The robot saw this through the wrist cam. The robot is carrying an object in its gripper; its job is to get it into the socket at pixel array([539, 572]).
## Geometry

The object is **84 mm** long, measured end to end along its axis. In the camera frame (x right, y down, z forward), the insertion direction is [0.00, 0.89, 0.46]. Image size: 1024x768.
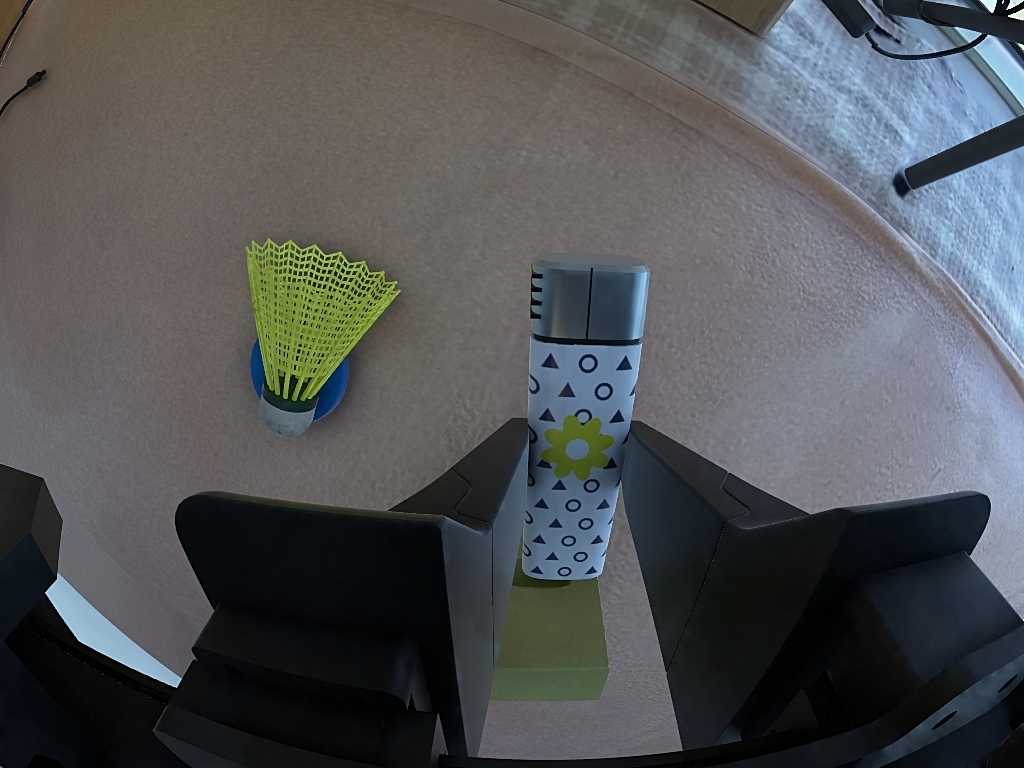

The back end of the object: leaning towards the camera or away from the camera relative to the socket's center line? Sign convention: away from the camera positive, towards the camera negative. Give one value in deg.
0
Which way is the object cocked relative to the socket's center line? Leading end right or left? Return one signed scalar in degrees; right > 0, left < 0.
0
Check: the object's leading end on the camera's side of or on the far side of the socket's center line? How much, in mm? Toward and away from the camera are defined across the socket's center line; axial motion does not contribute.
camera's side, 18.0 mm
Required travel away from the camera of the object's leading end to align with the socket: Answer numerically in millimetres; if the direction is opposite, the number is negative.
18.0
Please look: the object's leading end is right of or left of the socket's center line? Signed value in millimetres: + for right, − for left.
6.8
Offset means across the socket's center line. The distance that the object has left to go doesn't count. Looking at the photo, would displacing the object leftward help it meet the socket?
Yes
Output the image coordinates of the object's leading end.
[562, 565]
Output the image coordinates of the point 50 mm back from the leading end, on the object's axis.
[579, 414]
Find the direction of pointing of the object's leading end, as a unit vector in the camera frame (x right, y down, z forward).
[-0.01, 0.89, 0.46]
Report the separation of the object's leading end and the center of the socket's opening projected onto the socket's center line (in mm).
25.4 mm
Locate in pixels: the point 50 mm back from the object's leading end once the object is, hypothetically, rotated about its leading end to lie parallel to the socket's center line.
[577, 414]
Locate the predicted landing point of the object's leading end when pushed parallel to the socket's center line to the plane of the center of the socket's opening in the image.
[555, 615]
